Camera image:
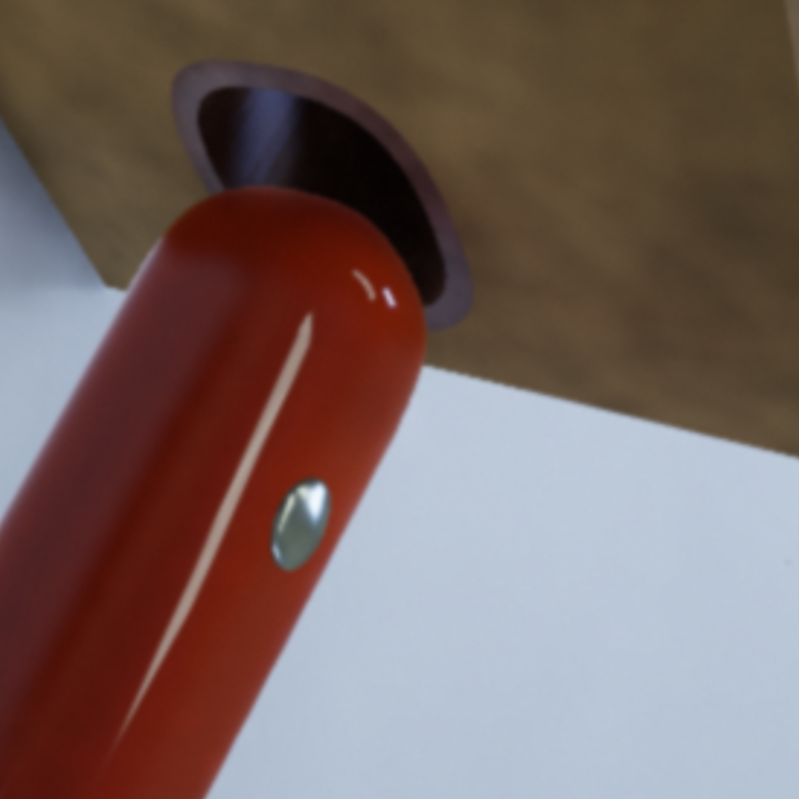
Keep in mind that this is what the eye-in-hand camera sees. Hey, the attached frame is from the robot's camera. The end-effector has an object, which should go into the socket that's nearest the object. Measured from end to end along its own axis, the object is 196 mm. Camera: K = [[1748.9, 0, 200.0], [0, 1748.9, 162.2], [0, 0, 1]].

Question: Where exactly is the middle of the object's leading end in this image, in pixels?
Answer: [344, 217]
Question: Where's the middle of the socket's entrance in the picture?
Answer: [321, 202]
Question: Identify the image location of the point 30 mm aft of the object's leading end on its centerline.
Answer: [72, 715]
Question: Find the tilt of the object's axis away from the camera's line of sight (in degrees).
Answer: 70.6 deg
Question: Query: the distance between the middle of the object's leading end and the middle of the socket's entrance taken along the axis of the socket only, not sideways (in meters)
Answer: 0.002 m
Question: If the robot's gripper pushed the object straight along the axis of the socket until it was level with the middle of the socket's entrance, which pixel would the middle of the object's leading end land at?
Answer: [357, 194]
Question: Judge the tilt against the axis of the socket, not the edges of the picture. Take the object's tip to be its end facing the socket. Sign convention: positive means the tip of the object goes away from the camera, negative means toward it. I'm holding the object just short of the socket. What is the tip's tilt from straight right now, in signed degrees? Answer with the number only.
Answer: -10.1
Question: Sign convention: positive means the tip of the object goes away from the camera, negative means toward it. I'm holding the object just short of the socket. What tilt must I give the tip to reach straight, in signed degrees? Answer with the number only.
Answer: 10.1
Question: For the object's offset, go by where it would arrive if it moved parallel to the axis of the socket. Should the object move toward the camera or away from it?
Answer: away
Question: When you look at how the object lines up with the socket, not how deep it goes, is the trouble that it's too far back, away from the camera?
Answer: No
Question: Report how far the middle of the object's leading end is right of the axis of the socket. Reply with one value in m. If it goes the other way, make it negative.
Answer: 0.002
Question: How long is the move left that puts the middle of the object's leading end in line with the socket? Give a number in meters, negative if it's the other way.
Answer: 0.002
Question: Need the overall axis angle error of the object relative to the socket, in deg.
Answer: 10.2 deg
